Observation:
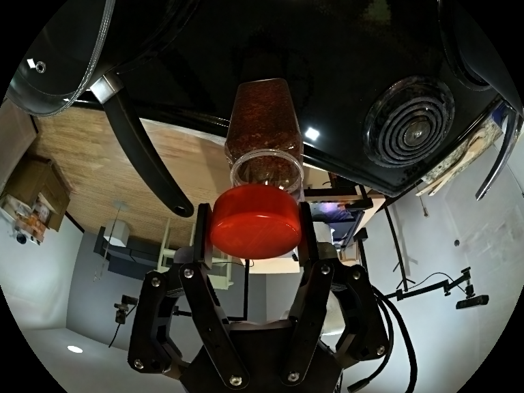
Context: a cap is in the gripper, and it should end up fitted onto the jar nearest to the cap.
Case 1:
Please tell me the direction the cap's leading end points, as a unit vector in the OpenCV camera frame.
[-0.02, -0.74, 0.67]

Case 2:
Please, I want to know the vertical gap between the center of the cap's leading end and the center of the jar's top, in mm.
7.1

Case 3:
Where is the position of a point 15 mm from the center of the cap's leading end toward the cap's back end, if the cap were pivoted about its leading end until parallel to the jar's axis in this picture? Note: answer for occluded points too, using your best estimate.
[255, 234]

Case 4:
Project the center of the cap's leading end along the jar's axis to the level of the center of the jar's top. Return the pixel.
[255, 204]

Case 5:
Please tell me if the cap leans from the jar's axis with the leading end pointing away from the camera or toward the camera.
Away

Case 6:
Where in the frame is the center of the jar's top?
[267, 203]

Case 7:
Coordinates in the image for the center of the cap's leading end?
[255, 213]

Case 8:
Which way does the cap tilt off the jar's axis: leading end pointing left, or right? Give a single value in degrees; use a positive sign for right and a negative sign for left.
-1

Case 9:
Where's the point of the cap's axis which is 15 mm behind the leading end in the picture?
[255, 233]

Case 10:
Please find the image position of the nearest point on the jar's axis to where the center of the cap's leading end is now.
[267, 212]
